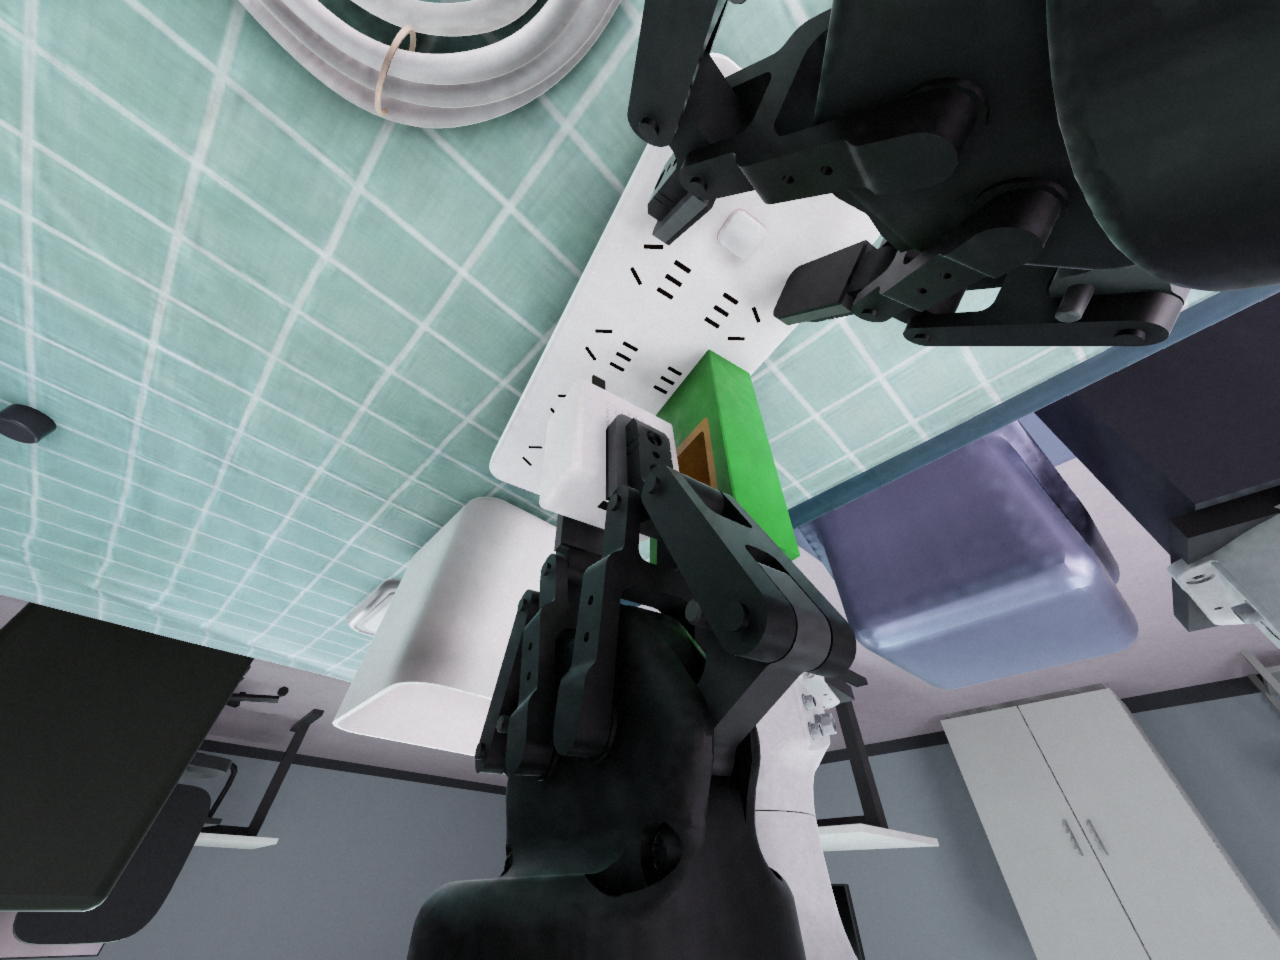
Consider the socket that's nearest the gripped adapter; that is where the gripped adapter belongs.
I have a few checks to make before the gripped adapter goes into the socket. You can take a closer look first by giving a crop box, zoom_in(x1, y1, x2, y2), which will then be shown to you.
zoom_in(500, 400, 760, 660)
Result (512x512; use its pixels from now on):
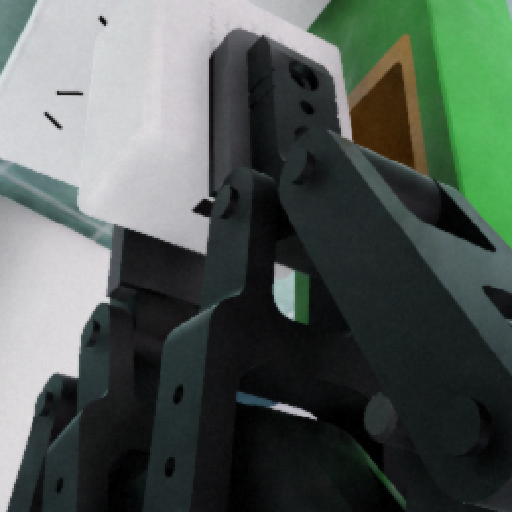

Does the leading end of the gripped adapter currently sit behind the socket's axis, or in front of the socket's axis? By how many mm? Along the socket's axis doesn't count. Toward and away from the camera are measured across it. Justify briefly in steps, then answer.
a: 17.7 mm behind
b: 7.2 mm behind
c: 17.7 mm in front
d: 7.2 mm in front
Leading end at [314, 161], socket at [365, 184]
Gap along the axis ≈ 4.4 mm
Pushed straight in, it lands at [331, 168]
Its miss has a component of 37.9 px away from the viewer
Scale that way ≈ 2.14 px/mm
Offset = 37.9 / 2.14 = 17.7 mm
Final answer: a

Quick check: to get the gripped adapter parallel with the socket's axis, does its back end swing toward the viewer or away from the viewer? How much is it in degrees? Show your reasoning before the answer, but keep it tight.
Leading end at [314, 161]
30 mm back along its center line: [194, 110]
If it were straight, that would be at [190, 107]
The difference has a component of 4.5 px toward the viewer
At about 1.31 px/mm, that's 4.5 / 1.31 = 3.4 mm
Its back end leans asin(3.4 / 30) = 7° that way, so its leading end points away from the viewer
Final answer: 7° away
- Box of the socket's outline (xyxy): [322, 57, 424, 322]
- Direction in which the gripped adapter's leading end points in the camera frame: [0.81, 0.34, 0.47]
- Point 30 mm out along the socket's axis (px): [233, 126]
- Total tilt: 7°
